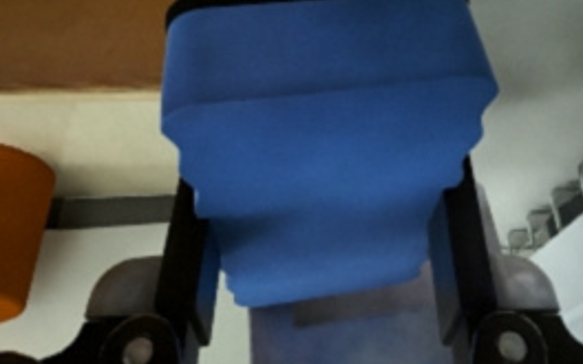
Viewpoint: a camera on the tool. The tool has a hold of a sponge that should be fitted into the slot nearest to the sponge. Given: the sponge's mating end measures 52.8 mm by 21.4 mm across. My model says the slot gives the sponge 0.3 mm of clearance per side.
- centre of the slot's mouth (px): x=380, y=273

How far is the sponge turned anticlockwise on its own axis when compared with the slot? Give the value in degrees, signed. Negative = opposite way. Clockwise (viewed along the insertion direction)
0

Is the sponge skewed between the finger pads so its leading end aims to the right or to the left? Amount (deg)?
0°
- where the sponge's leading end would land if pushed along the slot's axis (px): x=326, y=260
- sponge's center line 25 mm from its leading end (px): x=327, y=226
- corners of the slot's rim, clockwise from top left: x=286, y=249, x=457, y=225, x=476, y=299, x=292, y=328
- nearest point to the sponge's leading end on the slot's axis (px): x=380, y=272

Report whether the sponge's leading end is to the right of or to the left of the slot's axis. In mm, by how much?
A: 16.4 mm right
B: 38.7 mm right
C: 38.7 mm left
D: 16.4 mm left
D

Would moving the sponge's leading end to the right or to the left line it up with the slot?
right

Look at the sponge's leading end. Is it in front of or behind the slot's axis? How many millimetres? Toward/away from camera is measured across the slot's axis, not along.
0.5 mm behind

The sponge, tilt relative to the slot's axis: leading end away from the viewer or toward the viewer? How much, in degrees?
1° toward
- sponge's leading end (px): x=326, y=258
